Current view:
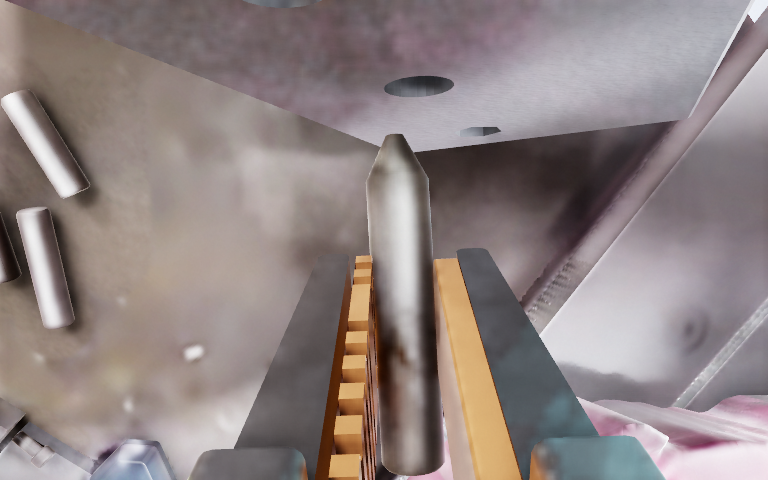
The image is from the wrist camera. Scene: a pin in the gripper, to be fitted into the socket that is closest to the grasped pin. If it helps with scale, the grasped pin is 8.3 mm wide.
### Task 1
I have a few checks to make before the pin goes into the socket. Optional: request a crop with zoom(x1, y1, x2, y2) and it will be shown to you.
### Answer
zoom(210, 0, 570, 360)
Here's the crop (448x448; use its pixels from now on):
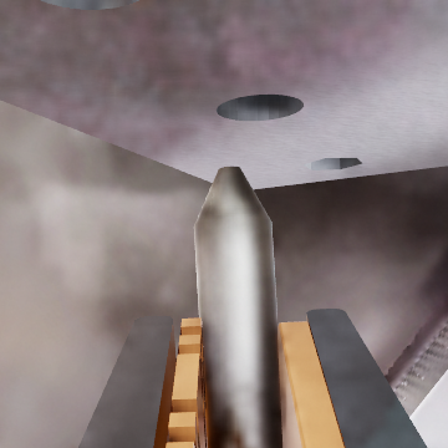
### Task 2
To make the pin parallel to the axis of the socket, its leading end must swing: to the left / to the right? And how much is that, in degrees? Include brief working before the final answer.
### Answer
Leading end at [229, 168]
20 mm back along its center line: [240, 354]
If it were straight, that would be at [237, 354]
The difference has a component of 2.7 px to the right
At about 9.33 px/mm, that's 2.7 / 9.33 = 0.3 mm
Its tail end leans asin(0.3 / 20) = 1° that way, so its leading end points to the left
Final answer: Right, 1°
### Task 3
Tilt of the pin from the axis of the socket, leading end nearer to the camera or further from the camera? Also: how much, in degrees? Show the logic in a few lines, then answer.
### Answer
If it were straight, the pin would be seen about 78° from end-on
It's seen about 77° from end-on
Its tail end leans 78 - 77 = 1° nearer to the camera, so its leading end points further from the camera
Final answer: Further, 1°
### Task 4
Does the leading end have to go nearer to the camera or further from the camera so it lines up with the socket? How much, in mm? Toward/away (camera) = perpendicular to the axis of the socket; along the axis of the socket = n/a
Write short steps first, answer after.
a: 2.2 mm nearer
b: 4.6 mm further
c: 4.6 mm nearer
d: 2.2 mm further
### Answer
Leading end at [229, 168], socket at [259, 108]
Gap along the axis ≈ 5.7 mm
Pushed straight in, it lands at [227, 116]
Its miss has a component of 6.1 px further from the camera
Scale that way ≈ 2.76 px/mm
Offset = 6.1 / 2.76 = 2.2 mm
Final answer: a
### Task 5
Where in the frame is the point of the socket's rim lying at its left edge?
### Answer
[216, 111]
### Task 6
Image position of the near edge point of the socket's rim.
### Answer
[260, 94]
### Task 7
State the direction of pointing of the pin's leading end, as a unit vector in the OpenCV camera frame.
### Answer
[-0.06, -1.00, 0.03]
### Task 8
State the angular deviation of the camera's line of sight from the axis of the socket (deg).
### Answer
73°
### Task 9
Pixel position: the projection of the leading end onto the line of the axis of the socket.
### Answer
[262, 162]
